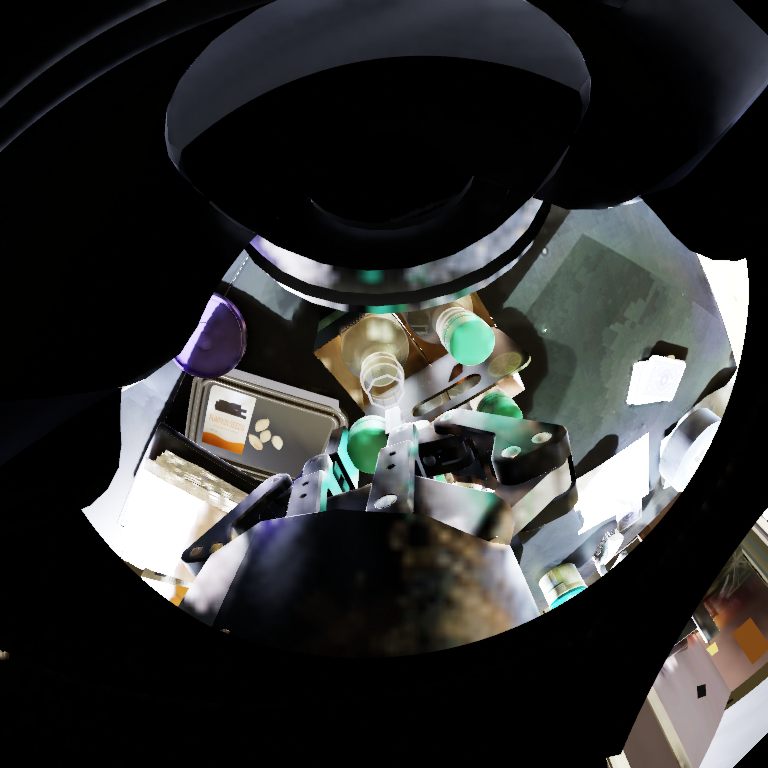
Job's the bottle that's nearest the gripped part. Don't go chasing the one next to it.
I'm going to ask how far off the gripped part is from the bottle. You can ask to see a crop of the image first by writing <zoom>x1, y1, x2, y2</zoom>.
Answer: <zoom>290, 350, 440, 500</zoom>
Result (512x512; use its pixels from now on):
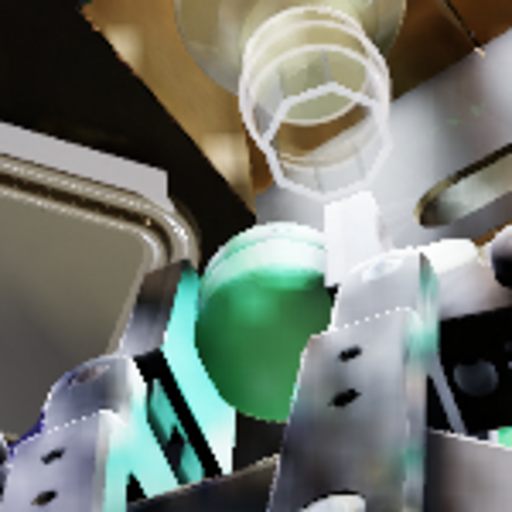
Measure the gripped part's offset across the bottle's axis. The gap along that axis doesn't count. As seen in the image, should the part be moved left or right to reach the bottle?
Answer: Right
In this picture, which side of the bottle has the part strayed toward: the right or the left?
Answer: It has strayed toward the left.
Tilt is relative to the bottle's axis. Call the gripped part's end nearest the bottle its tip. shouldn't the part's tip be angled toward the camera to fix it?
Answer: yes
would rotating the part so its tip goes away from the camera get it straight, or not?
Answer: no
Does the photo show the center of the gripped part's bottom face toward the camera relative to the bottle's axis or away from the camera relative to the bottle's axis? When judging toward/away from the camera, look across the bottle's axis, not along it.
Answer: away
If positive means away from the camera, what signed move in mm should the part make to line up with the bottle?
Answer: -19 mm
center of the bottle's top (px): (327, 143)
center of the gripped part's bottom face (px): (281, 298)
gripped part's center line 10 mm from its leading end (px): (281, 325)
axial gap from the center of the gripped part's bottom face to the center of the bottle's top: 12 mm
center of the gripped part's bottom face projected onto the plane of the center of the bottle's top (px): (275, 256)
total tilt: 11°
